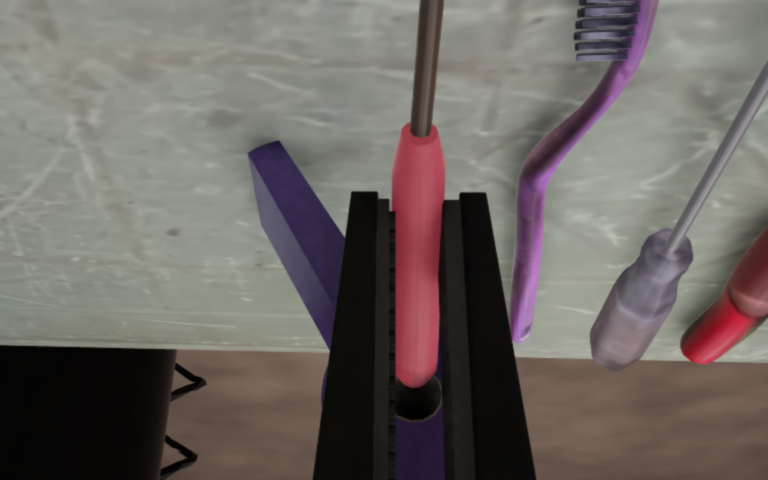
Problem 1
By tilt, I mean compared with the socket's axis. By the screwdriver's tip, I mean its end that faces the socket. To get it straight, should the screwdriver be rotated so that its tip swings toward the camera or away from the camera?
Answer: Away from the camera
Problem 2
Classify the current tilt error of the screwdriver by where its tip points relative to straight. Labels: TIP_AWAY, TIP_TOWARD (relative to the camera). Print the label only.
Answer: TIP_TOWARD
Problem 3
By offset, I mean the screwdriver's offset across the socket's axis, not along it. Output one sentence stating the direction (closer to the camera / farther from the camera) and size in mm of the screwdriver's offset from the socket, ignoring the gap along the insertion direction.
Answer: The screwdriver is 3.8 mm farther from the camera.
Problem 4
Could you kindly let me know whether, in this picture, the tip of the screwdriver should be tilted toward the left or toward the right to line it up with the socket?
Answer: The tip should be tilted toward the left.
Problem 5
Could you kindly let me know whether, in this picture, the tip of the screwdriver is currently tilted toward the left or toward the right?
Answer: The tip is tilted toward the right.
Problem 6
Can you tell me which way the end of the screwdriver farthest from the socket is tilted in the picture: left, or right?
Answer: Left
